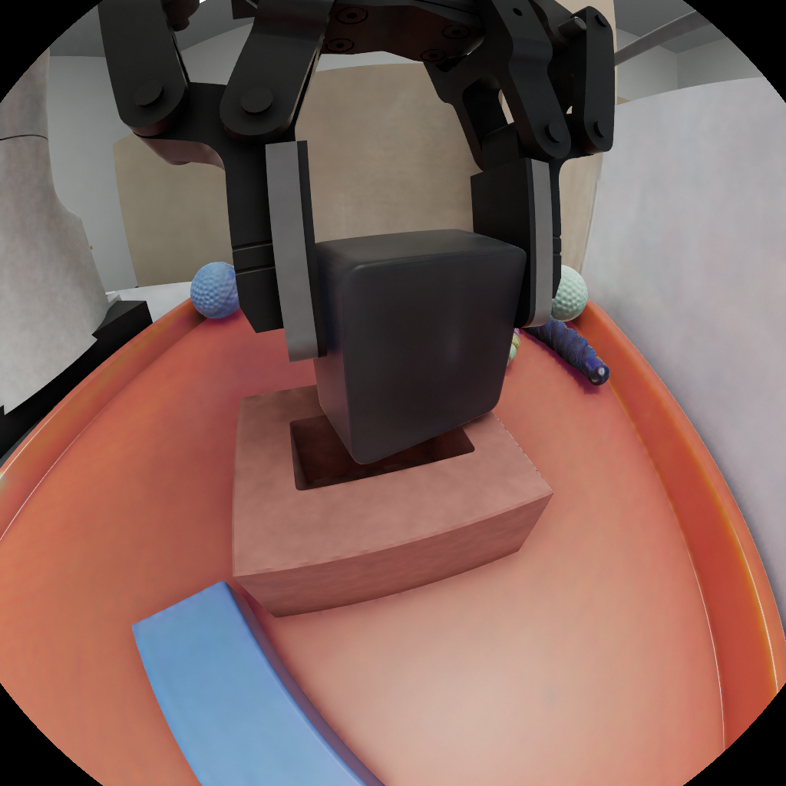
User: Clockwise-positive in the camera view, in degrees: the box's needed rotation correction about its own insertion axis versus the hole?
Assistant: 13°
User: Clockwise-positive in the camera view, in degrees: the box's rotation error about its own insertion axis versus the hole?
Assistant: -13°
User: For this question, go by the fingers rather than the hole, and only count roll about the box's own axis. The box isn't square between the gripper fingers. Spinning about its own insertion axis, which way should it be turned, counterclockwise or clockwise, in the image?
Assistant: clockwise
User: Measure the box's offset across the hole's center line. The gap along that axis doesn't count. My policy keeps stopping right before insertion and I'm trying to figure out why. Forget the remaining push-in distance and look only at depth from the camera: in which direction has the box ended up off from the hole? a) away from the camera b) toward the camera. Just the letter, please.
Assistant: a
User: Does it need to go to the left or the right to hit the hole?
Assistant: left
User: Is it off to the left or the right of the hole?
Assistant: right
